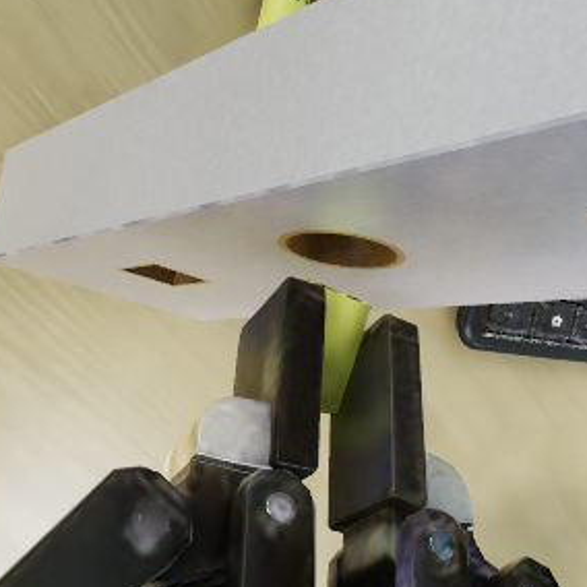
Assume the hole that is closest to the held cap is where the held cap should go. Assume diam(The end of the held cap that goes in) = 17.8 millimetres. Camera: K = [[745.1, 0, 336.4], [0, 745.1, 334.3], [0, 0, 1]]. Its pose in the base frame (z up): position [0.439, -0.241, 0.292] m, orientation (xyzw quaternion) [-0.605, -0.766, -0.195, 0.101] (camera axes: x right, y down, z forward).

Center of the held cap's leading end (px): (337, 291)
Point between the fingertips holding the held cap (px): (329, 324)
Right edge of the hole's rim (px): (397, 259)
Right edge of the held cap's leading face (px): (372, 305)
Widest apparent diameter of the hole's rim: 113 px
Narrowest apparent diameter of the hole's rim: 31 px
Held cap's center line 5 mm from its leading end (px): (328, 315)
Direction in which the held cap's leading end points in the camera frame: [0.37, -0.92, -0.10]
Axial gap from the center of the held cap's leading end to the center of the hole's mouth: 7.0 mm
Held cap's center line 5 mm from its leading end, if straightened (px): (334, 316)
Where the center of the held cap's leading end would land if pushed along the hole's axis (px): (342, 257)

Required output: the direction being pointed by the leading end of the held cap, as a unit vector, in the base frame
[-0.99, 0.11, 0.07]

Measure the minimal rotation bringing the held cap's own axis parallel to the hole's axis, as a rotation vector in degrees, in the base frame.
[-2, -20, 6]

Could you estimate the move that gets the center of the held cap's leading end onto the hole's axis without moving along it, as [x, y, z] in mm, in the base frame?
[-1.0, -2.1, 3.6]

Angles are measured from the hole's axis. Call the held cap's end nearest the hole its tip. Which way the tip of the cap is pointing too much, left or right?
It points too much to the right.

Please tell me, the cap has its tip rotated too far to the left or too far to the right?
Too far to the right.

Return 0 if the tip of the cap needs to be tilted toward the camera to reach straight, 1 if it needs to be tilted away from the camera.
1

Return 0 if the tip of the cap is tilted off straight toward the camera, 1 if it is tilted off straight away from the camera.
0

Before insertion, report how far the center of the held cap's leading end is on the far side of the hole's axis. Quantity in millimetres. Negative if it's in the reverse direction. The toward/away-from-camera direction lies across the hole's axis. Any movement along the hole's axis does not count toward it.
4.3

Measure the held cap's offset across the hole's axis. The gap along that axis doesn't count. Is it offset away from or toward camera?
Away
